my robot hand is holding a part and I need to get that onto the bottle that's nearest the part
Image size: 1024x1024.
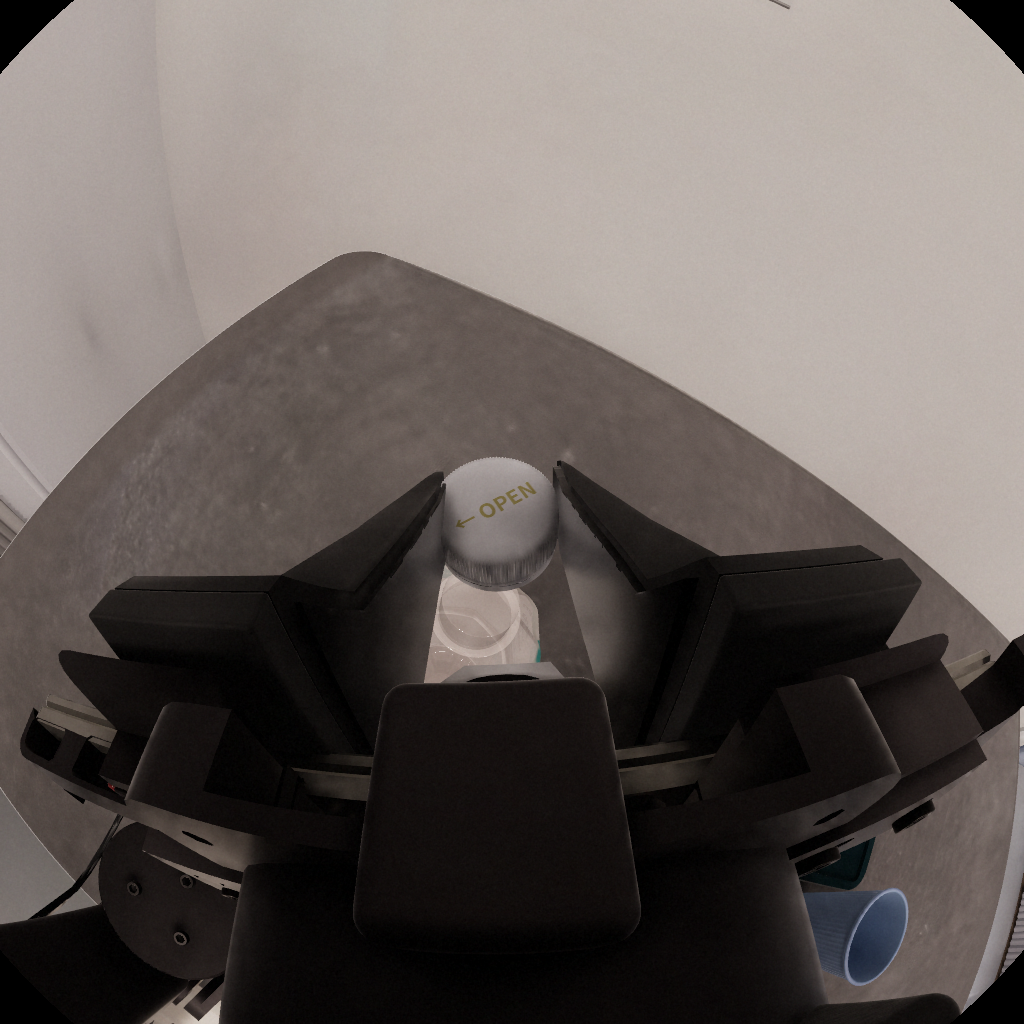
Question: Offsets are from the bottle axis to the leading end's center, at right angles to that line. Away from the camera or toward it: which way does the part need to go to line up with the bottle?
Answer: toward
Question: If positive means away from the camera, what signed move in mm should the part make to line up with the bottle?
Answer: -5.1 mm
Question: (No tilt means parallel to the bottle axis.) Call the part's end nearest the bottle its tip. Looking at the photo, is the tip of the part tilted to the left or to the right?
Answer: To the right.
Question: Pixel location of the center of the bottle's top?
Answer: (481, 599)
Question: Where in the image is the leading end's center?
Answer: (497, 538)
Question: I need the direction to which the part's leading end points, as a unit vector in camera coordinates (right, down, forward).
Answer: [0.02, 0.54, 0.84]
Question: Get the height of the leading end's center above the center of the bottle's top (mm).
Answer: 31.4
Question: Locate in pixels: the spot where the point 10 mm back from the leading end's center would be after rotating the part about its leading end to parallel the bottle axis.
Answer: (504, 519)
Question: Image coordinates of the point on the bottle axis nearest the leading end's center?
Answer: (499, 558)
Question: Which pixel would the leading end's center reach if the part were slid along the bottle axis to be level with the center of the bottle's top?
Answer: (480, 582)
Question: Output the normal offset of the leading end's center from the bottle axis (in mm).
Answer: 5.6
